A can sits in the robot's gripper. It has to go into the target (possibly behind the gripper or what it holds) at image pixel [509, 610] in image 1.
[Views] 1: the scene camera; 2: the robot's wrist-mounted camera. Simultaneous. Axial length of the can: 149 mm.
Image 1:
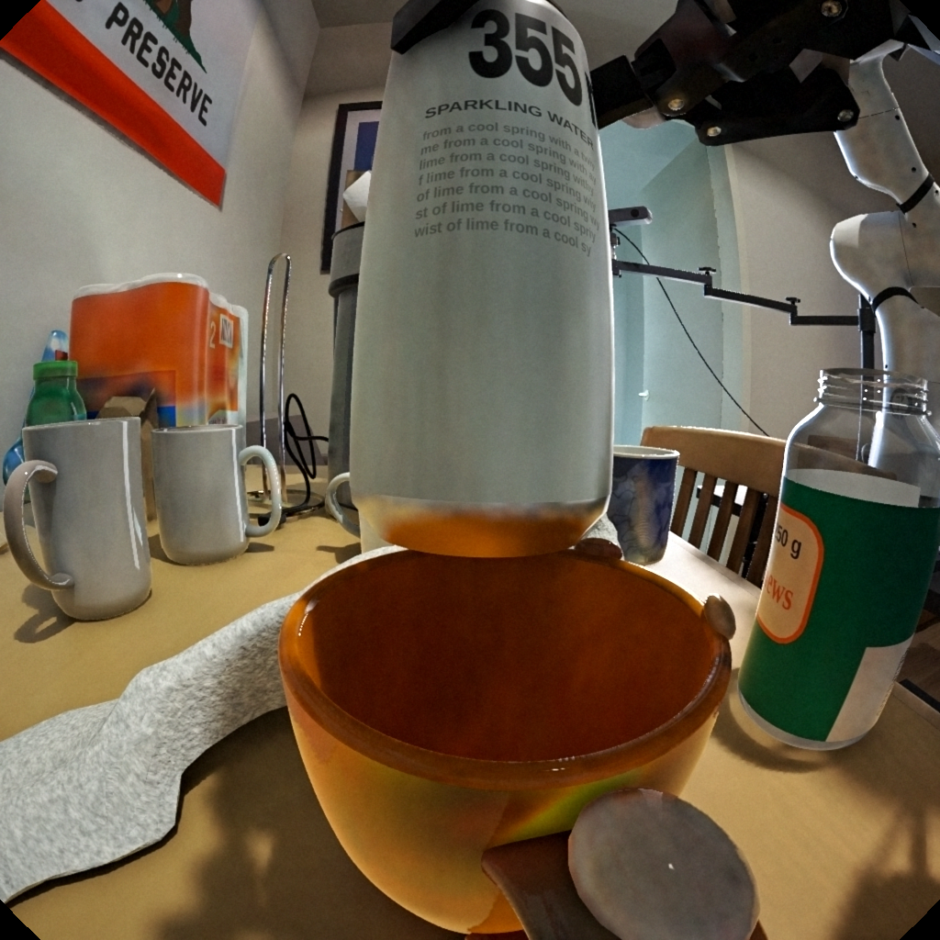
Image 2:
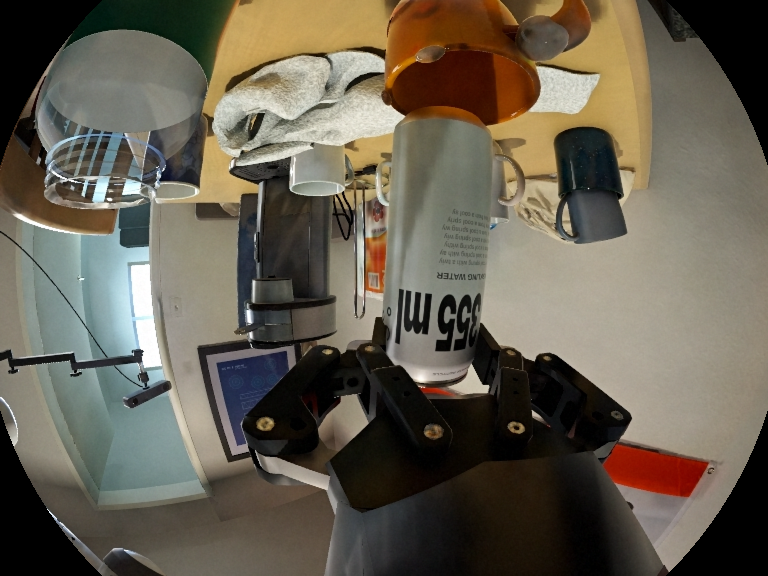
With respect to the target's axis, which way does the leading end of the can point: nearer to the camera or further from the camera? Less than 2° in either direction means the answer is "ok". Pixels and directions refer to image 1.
Nearer
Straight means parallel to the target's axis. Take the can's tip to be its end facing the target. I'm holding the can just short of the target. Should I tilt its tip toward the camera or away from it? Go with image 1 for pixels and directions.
Away from the camera.
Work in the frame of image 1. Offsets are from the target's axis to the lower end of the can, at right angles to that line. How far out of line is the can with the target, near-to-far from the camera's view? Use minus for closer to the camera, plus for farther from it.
+19.1 mm
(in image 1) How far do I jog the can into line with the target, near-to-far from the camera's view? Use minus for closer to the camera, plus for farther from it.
-19.1 mm
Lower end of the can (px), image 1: (478, 534)
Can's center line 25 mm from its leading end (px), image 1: (481, 424)
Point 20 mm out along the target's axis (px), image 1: (514, 511)
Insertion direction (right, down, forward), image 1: [-0.02, 0.99, 0.16]
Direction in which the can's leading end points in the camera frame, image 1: [-0.03, 1.00, 0.06]
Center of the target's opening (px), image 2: (463, 95)
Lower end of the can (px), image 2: (443, 122)
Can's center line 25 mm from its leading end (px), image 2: (442, 160)
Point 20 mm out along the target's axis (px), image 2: (467, 125)
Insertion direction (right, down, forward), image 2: [-0.02, -0.99, -0.10]
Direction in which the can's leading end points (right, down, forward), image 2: [0.06, -0.98, -0.17]
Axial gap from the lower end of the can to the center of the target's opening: 9.2 mm
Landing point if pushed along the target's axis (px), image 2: (441, 109)
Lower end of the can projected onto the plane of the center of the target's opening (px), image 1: (477, 571)
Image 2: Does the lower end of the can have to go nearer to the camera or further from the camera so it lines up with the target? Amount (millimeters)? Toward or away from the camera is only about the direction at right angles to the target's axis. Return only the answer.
15.1 mm nearer
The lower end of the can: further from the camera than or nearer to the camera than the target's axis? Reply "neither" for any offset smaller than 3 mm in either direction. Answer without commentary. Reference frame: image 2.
Further
